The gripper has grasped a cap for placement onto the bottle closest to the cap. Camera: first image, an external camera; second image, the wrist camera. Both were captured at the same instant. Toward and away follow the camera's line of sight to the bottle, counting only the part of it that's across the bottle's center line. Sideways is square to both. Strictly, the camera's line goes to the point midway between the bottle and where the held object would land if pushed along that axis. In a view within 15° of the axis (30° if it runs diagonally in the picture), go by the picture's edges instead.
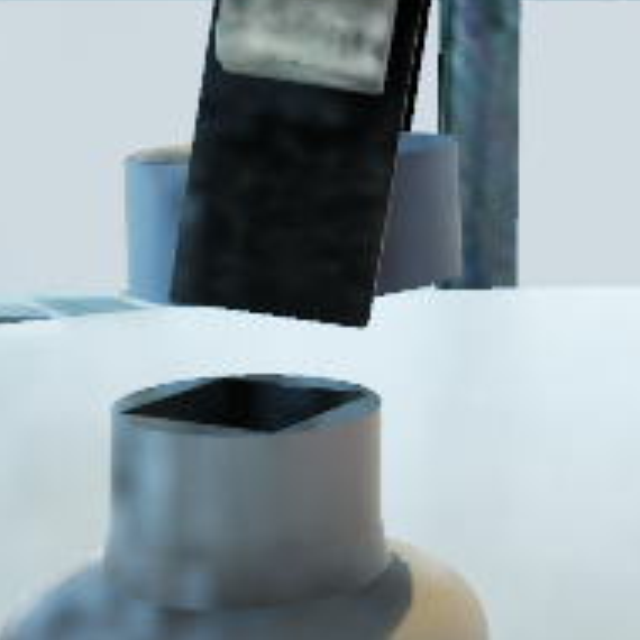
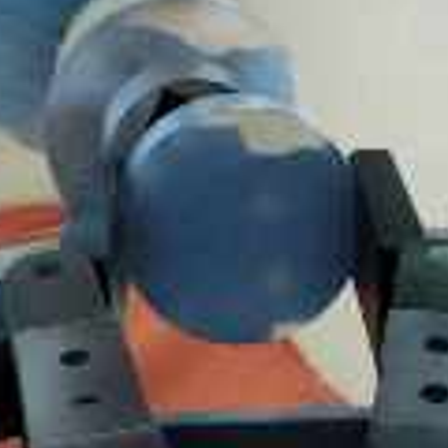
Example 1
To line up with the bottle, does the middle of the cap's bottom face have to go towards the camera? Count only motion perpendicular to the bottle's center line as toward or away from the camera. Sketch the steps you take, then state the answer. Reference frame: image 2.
Image 2: leading end at (232, 207), bottle at (193, 162)
Image 1: leading end at (297, 277), bottle at (247, 402)
Let g be the gap along the axis, d the offset away from image 2's camera, and s the offset to the right in image 2
s ≈ 3.1 mm
In image 2 it looks 9.7 mm out along the axis: 0.25 g + 0.97 d - 0.03 s = 9.7
In image 1 it looks 14.2 mm out along the axis: 0.97 g + 0.05 d + 0.22 s = 14.2
Solving: g = 13.6 mm, d = 6.6 mm
Answer: yes

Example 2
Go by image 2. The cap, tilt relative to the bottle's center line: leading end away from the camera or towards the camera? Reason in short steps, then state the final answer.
If it were straight, the cap would be seen about 17° from end-on
It's seen about 15° from end-on
Its back end leans 17 - 15 = 2° towards the camera, so its leading end points away from the camera
Answer: away
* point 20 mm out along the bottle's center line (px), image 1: (248, 228)
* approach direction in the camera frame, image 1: [0.00, 1.00, -0.04]
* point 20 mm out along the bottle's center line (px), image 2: (204, 189)
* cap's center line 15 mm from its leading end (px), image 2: (243, 227)
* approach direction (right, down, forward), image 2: [-0.13, -0.23, 0.96]
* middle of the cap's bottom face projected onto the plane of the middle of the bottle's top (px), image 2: (222, 187)
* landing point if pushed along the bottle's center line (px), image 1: (296, 392)

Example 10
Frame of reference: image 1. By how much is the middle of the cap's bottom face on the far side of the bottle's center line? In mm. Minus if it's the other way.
4.6
